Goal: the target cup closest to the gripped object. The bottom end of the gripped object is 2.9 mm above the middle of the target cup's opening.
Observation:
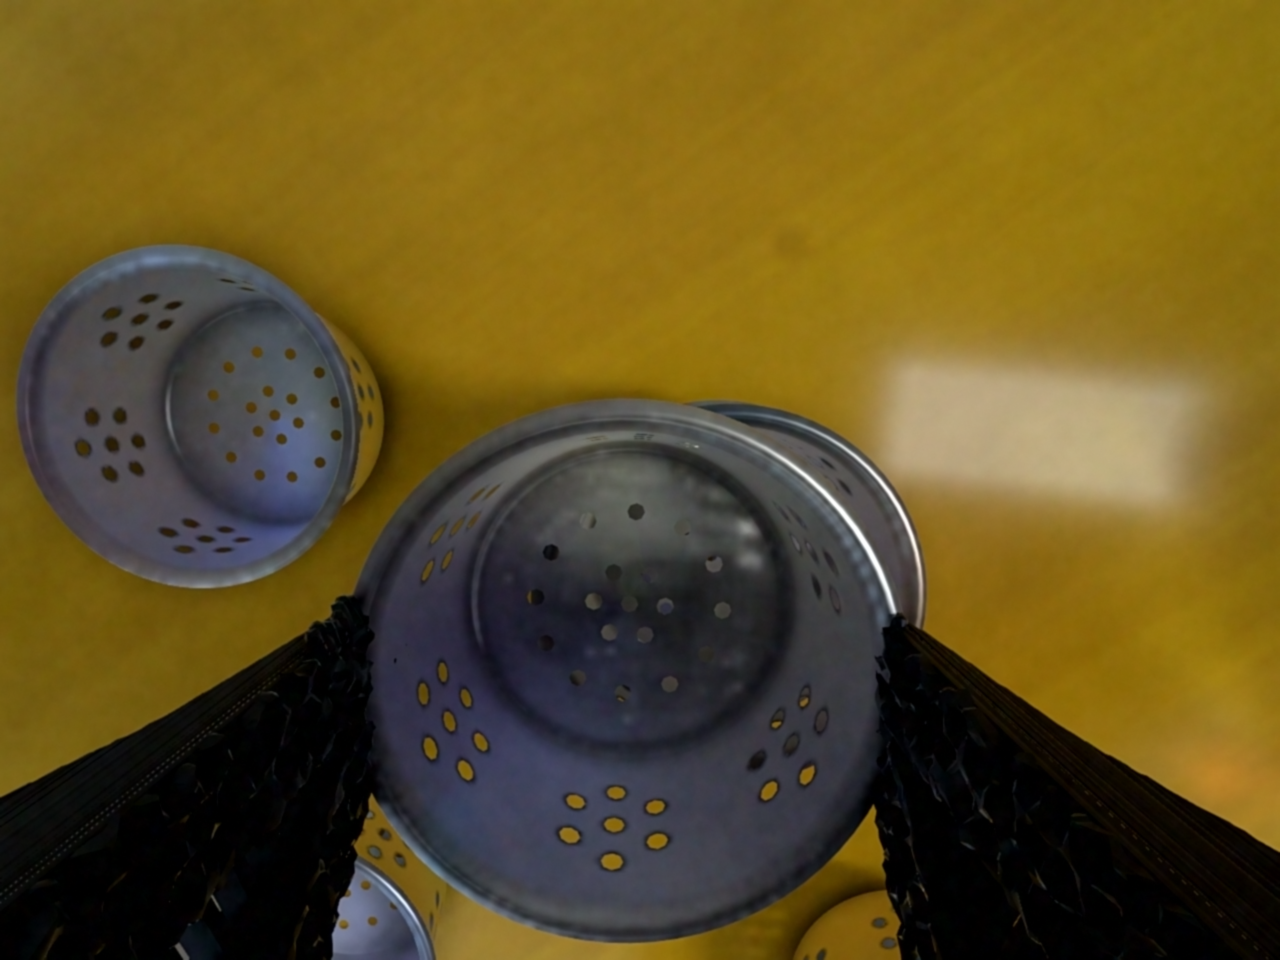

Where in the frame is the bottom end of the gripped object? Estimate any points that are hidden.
[629, 602]
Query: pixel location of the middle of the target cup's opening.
[727, 604]
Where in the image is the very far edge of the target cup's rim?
[751, 773]
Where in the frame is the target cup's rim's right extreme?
[910, 578]
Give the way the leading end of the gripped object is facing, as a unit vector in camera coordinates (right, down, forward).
[0.00, -0.12, 0.99]
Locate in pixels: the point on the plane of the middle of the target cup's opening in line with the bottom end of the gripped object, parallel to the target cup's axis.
[629, 598]
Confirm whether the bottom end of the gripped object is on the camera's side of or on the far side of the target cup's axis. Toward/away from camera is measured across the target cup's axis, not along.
Camera's side
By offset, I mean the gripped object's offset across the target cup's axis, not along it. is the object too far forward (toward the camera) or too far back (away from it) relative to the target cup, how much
too far forward, 4.0 mm
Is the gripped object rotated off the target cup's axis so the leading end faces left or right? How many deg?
Left, 1°
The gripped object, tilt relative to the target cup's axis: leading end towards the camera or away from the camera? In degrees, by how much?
Away, 1°
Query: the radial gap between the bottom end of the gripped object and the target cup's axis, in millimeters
18.4 mm
